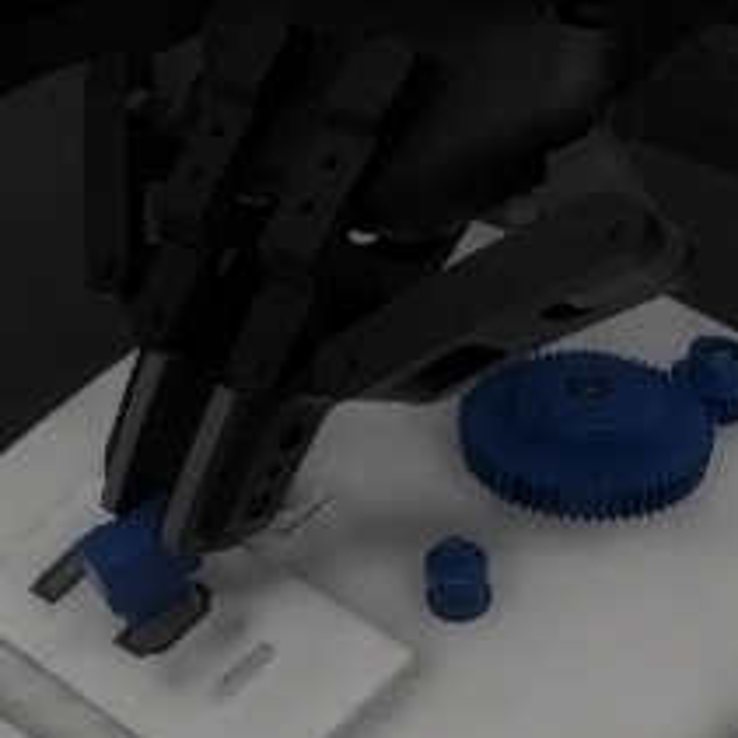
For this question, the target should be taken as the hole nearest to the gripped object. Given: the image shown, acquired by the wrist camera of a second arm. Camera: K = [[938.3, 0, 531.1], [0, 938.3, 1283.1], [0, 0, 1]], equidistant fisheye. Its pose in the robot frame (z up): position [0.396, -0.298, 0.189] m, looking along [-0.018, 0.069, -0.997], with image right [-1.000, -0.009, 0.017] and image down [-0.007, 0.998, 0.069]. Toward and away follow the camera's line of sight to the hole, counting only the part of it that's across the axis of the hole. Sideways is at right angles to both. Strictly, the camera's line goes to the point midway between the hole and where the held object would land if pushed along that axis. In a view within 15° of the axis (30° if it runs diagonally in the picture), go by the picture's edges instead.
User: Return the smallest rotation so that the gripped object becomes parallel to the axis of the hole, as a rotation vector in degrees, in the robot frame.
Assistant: [1, 7, 0]
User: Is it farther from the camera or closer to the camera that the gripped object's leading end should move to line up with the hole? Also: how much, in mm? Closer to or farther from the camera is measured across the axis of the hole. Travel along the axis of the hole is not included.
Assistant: Closer, 0.4 mm
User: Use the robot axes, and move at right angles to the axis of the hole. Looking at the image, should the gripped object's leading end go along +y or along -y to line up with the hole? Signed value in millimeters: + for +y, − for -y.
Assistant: 0.4
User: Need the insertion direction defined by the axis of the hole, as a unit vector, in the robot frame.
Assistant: [0.00, 0.00, -1.00]
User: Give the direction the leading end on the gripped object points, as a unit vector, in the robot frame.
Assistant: [0.12, -0.02, -0.99]
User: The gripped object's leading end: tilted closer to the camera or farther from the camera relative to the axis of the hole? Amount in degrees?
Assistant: Farther, 4°
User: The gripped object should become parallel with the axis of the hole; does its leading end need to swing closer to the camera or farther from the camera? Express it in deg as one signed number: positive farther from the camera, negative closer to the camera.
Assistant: -4
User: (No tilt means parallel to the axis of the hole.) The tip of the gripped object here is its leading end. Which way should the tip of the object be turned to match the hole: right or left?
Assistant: Right
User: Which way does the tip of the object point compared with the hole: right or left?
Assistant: Left
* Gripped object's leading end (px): (158, 601)
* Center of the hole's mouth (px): (167, 618)
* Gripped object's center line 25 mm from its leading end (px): (133, 535)
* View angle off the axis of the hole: 42°
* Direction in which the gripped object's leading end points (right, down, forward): [-0.14, -0.09, 0.99]
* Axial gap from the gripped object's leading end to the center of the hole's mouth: 6.6 mm
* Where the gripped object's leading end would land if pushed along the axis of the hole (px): (167, 617)
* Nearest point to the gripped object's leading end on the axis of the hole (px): (158, 603)
